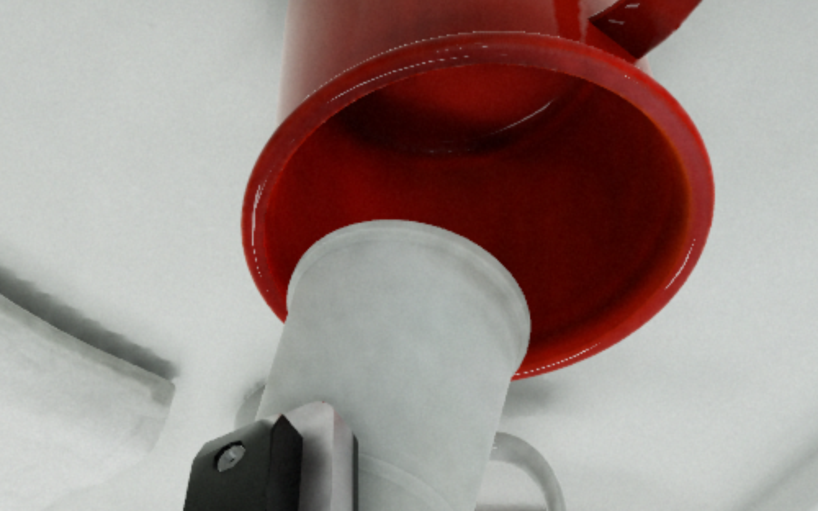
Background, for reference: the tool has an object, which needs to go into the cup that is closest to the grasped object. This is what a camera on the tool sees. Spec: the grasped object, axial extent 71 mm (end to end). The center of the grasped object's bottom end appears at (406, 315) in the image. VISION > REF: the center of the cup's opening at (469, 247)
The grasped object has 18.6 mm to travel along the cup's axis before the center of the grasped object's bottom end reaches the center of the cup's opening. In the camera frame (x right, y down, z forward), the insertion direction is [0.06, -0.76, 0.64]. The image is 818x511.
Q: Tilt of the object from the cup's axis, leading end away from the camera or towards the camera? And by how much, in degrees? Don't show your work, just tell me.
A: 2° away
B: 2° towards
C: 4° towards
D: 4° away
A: D
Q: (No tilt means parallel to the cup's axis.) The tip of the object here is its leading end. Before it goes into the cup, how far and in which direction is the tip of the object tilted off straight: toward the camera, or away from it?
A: 4° away from the camera
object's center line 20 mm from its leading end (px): (383, 393)
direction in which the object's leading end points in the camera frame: [0.29, -0.71, 0.64]
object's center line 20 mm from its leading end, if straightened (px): (410, 399)
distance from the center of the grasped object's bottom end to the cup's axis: 12.9 mm
